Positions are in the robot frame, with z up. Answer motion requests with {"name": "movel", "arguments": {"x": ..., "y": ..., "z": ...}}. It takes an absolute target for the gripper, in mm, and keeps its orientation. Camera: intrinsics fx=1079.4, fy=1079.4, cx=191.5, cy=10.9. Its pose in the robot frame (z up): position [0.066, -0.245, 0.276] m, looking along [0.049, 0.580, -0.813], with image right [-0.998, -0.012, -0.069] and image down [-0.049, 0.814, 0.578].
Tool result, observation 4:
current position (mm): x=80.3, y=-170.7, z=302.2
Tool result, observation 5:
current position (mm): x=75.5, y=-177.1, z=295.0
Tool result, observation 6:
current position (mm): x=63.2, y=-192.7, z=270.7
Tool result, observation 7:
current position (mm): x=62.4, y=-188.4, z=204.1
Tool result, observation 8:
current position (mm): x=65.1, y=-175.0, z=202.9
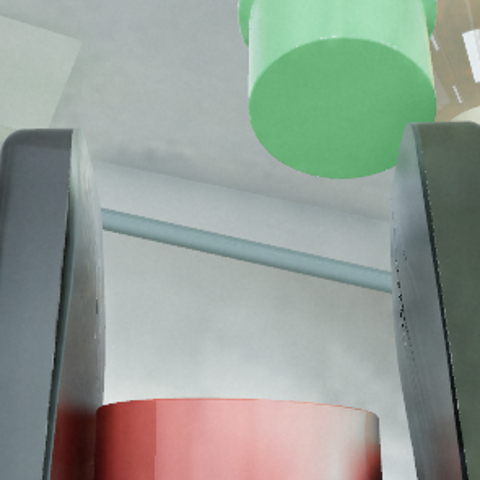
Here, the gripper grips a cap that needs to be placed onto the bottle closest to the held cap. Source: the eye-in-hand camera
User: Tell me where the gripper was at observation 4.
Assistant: x=80.3, y=-170.7, z=302.2
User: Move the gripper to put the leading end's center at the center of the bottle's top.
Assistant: {"name": "movel", "arguments": {"x": 54.6, "y": -177.8, "z": 165.2}}
